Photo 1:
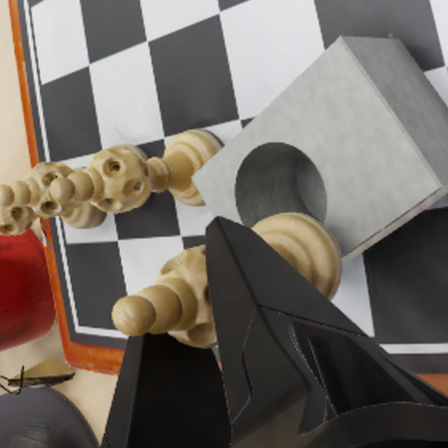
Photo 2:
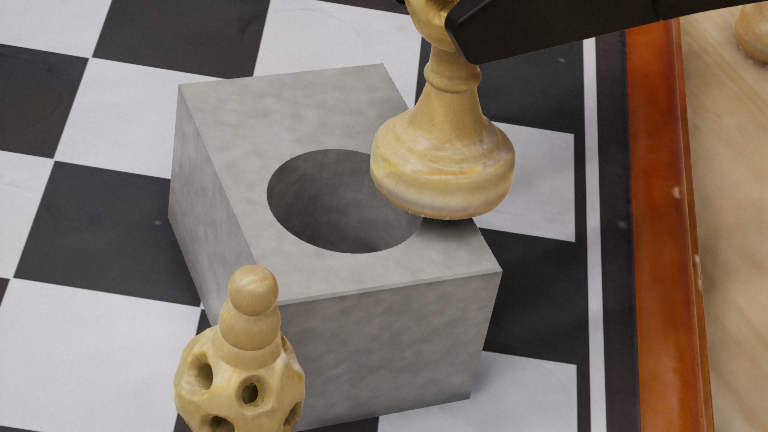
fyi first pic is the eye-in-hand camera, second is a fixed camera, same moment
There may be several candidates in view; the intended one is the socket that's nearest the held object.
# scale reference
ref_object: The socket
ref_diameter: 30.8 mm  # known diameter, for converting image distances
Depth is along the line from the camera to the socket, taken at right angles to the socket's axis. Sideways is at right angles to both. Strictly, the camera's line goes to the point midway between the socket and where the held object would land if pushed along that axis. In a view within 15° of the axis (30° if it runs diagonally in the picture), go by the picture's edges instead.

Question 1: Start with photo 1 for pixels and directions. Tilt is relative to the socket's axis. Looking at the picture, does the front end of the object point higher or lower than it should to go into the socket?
lower
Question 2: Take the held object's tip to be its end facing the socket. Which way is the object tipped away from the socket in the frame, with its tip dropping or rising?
dropping
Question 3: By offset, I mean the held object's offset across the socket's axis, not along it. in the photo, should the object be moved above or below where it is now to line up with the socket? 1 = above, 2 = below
1
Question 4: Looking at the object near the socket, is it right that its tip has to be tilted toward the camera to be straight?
Yes
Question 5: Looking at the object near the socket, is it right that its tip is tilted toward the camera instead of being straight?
No
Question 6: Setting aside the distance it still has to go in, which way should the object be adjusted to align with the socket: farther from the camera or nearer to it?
Farther
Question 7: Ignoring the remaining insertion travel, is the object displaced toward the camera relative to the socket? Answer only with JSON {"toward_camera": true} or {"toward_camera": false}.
{"toward_camera": true}
